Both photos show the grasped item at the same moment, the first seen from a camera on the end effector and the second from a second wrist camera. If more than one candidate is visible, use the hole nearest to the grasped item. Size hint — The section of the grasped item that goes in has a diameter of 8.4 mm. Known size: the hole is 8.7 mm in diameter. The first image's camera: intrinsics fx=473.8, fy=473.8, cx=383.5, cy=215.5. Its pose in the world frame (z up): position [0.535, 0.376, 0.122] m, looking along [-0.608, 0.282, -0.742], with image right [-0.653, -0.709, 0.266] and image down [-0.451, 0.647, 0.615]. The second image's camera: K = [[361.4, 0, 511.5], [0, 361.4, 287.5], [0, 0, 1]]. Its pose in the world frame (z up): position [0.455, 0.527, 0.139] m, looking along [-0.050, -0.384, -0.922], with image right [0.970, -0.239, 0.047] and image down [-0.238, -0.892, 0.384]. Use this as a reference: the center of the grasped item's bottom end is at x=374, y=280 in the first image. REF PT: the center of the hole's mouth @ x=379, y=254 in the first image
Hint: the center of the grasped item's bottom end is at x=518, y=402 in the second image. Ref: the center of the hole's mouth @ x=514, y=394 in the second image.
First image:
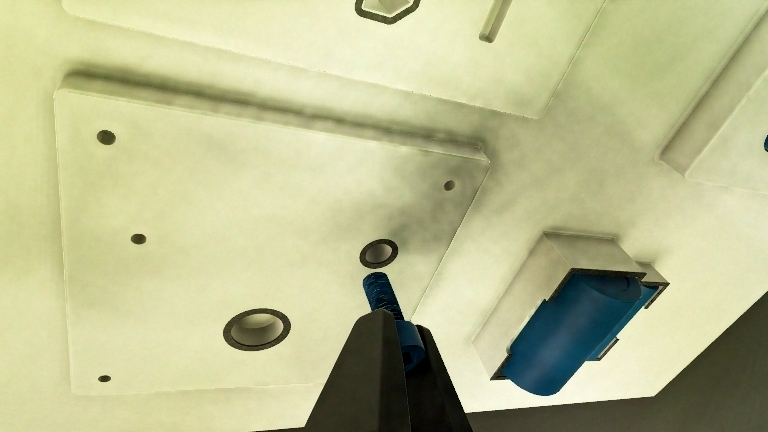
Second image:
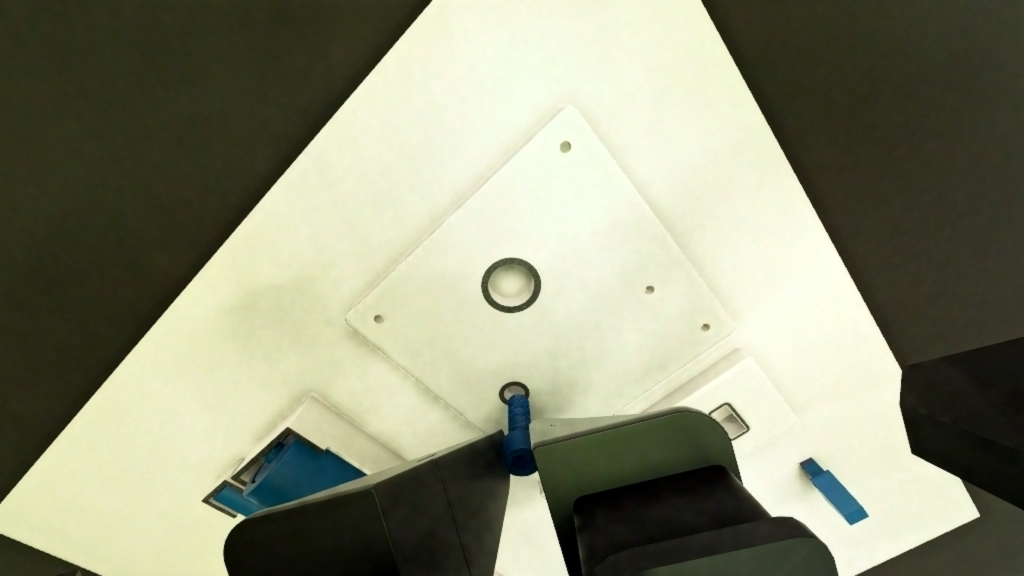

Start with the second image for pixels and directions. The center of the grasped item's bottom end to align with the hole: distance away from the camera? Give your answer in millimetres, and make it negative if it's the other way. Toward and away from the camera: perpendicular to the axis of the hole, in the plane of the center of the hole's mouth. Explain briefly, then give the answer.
The second image: leading end at x=518, y=402, hole at x=514, y=394
The first image: leading end at x=374, y=280, hole at x=379, y=254
Let g be the gap along the axis, d the offset away from the second image's camera, and s the offset to the right in the second image
s ≈ 1.4 mm
In the second image it looks 3.2 mm out along the axis: 0.63 g + 0.78 d - 0.01 s = 3.2
In the first image it looks 6.9 mm out along the axis: 0.72 g - 0.22 d - 0.66 s = 6.9
Solving: g = 9.7 mm, d = -3.7 mm
Final answer: 3.7
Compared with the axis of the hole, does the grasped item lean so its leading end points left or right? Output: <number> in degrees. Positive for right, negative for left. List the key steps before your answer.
Leading end at x=518, y=402
20 mm back along its center line: x=521, y=441
If it were straight, that would be at x=522, y=441
The difference has a component of 0.7 px left
At about 2.92 px/mm, that's 0.7 / 2.92 = 0.2 mm
Its tail end leans asin(0.2 / 20) = 1° that way, so its leading end points right
Final answer: 1
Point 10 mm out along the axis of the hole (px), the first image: x=387, y=276
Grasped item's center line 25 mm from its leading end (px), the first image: x=398, y=347
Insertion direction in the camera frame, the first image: [-0.27, -0.62, 0.74]
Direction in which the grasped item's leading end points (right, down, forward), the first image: [-0.27, -0.62, 0.73]
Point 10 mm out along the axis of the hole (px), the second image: x=515, y=410
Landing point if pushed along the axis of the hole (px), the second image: x=517, y=386
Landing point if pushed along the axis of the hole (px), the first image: x=367, y=258
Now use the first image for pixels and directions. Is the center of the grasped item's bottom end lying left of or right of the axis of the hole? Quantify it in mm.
Left, 4.0 mm
